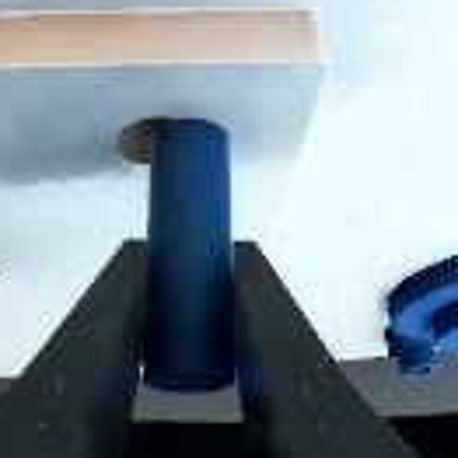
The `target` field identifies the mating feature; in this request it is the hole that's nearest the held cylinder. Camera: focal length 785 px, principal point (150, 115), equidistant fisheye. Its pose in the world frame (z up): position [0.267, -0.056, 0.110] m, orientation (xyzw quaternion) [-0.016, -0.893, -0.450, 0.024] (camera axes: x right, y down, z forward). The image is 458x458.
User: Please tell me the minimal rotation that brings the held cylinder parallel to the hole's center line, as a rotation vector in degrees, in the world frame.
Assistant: [2, -5, 0]

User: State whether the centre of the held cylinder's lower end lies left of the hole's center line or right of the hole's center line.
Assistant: Right

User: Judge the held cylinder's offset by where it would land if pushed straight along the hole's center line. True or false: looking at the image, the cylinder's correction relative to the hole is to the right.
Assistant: False

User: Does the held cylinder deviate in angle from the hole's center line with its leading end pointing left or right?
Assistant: Right

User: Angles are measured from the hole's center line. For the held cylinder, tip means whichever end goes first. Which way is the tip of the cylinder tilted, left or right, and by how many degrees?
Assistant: Right, 5 degrees

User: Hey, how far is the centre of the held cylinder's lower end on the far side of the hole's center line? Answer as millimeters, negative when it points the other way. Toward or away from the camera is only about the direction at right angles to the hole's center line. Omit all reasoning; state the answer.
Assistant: -2

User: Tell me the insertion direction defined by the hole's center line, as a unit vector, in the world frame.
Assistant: [0.00, 0.00, -1.00]

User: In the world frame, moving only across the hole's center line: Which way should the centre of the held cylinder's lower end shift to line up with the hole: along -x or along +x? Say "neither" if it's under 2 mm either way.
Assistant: +x

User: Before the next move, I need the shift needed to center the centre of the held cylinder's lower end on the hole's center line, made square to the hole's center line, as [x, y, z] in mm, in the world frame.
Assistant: [6.3, 2.3, 0.0]
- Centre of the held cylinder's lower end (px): (189, 139)
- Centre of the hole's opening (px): (157, 142)
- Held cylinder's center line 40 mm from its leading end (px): (189, 333)
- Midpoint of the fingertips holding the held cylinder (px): (198, 250)
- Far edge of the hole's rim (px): (159, 165)
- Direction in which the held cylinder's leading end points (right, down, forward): [0.03, -0.83, 0.56]
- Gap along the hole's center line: 1 mm
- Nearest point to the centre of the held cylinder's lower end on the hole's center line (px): (157, 147)
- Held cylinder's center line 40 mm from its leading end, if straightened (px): (208, 329)
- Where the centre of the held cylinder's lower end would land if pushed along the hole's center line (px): (189, 134)
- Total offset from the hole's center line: 7 mm
